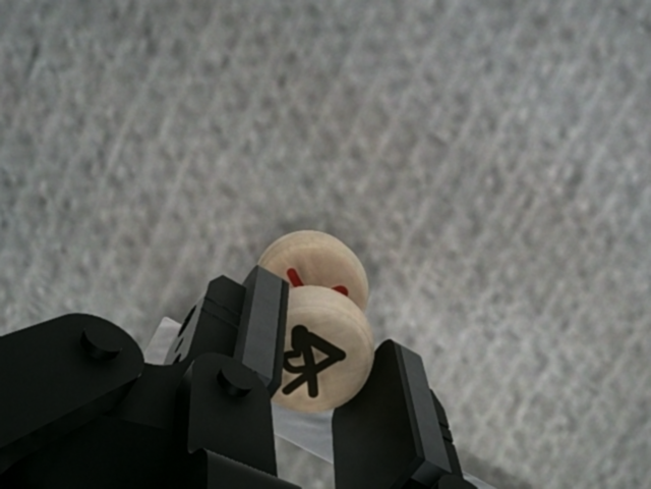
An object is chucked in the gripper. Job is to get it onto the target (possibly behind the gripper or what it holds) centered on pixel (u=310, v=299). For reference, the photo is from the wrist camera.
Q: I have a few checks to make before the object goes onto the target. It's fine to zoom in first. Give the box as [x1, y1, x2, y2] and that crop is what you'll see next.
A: [170, 190, 420, 440]
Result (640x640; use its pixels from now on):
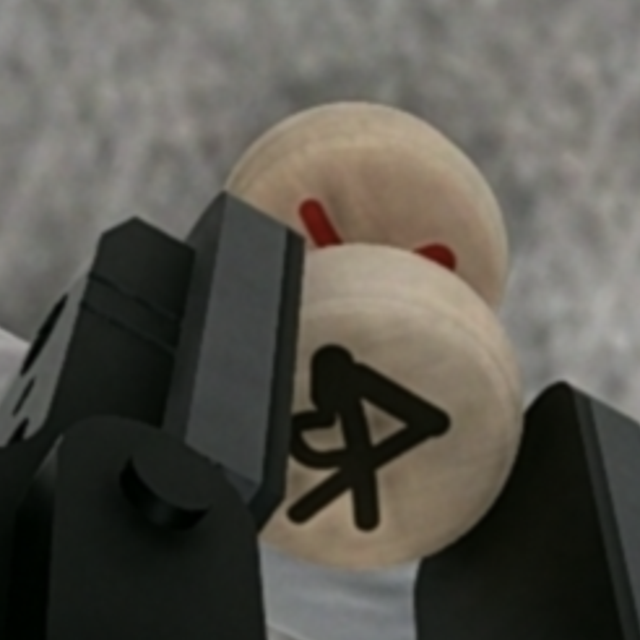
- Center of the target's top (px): [360, 279]
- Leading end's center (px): [358, 370]
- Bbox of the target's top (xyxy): [219, 141, 500, 413]
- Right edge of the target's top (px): [502, 272]
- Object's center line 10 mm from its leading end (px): [359, 438]
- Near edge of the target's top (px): [354, 140]
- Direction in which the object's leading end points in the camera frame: [-0.02, -0.40, 0.92]
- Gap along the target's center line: 7 mm
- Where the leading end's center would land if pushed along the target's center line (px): [357, 342]
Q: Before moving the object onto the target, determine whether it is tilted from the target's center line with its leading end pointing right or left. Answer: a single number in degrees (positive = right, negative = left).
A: 1
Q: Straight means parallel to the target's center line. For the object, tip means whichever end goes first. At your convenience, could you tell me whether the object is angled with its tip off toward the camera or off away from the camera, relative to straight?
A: Toward
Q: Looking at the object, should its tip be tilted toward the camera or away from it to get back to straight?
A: away
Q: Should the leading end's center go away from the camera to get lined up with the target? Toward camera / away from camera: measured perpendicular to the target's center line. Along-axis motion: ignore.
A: No
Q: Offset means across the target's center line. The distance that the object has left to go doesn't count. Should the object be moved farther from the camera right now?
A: No
